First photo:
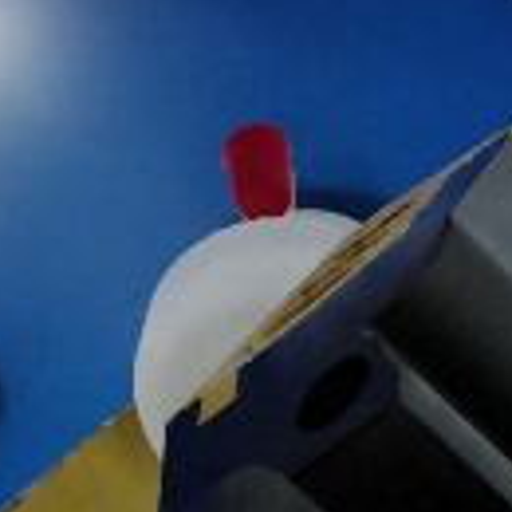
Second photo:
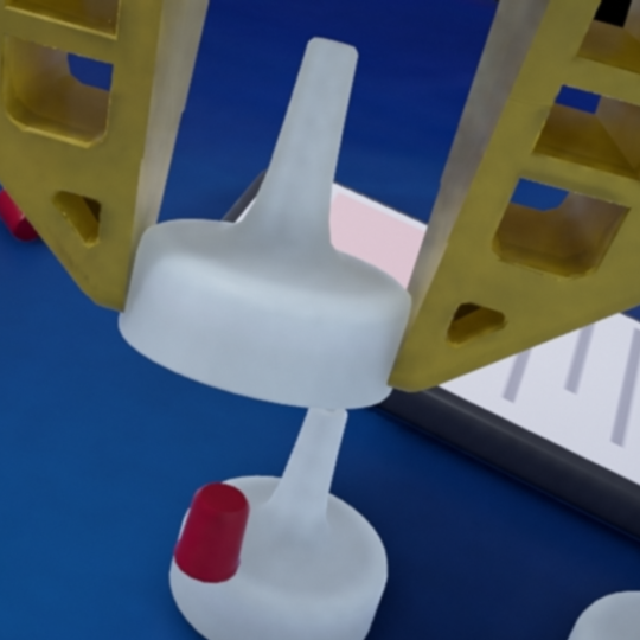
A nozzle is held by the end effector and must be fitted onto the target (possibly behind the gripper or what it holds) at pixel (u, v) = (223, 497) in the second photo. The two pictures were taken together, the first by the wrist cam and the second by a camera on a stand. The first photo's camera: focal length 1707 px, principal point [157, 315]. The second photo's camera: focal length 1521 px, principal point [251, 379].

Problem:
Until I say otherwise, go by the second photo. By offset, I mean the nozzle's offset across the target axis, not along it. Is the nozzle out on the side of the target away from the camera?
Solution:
No
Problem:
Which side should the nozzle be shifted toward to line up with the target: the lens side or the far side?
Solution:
the far side
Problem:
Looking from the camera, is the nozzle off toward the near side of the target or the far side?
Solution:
Near side
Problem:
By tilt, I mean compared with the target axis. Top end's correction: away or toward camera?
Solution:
toward
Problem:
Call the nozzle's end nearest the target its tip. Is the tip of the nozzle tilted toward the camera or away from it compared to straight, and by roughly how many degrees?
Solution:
Toward the camera, 15°
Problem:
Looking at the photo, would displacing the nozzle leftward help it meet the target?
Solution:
No
